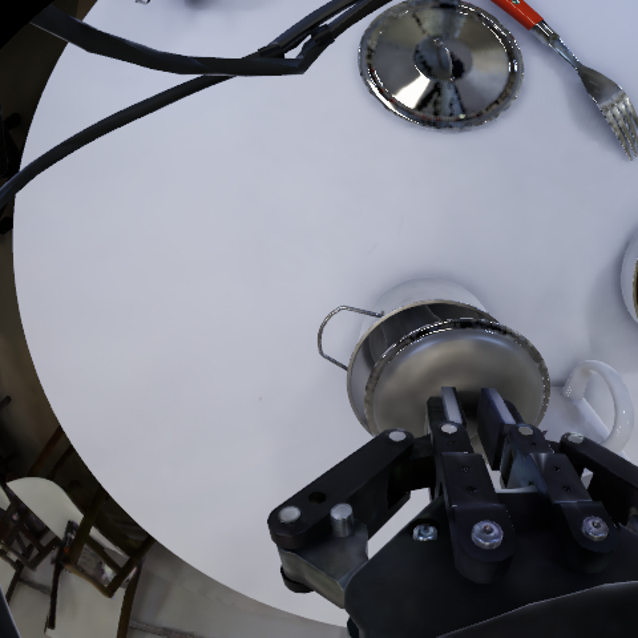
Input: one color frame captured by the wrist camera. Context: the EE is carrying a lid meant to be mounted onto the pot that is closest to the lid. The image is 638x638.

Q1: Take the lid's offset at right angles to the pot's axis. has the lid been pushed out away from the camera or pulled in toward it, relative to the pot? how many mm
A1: pushed out away from the camera, 6.2 mm

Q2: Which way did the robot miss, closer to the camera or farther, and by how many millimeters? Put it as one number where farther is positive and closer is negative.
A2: +6.2 mm

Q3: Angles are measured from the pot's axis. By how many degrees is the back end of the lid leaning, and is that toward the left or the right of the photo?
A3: 2°, toward the left.

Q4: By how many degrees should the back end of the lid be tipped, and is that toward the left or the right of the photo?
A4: 2°, toward the right.

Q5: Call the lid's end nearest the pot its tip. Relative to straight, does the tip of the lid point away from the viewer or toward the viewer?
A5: toward
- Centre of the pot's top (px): (436, 387)
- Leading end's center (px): (459, 405)
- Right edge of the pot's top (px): (522, 366)
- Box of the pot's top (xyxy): [347, 300, 522, 457]
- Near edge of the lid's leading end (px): (438, 321)
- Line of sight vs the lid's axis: 39 deg
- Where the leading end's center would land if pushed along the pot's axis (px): (455, 392)
